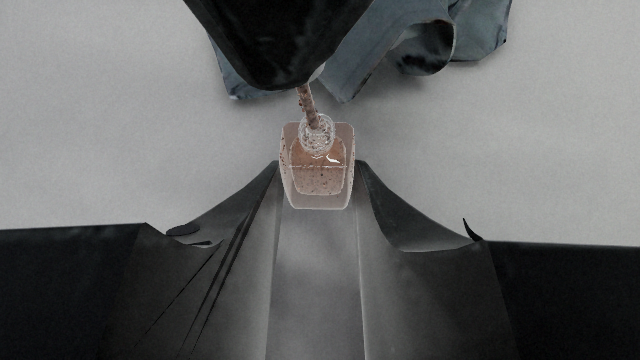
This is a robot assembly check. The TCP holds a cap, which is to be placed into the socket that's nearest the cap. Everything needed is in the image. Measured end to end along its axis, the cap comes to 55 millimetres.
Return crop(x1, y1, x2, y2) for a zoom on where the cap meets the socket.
crop(270, 70, 370, 170)
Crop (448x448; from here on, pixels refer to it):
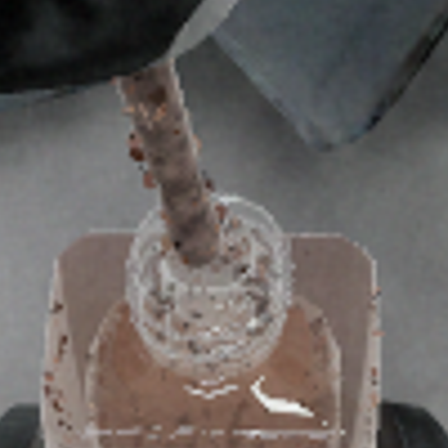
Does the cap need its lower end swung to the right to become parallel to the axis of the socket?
no
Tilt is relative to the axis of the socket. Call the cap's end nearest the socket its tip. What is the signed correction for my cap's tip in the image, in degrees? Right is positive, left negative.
-9.9°
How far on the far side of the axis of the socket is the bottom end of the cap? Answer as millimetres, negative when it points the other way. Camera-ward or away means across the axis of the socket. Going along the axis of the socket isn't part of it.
-2
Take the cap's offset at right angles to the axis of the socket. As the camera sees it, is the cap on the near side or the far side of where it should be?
the near side
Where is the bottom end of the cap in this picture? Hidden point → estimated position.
(197, 251)
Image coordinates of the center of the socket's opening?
(207, 248)
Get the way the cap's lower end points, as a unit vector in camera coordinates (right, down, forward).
[0.17, 0.45, 0.88]
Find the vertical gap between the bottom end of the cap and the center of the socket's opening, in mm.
3 mm
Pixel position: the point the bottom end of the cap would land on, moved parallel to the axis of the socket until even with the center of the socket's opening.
(197, 275)
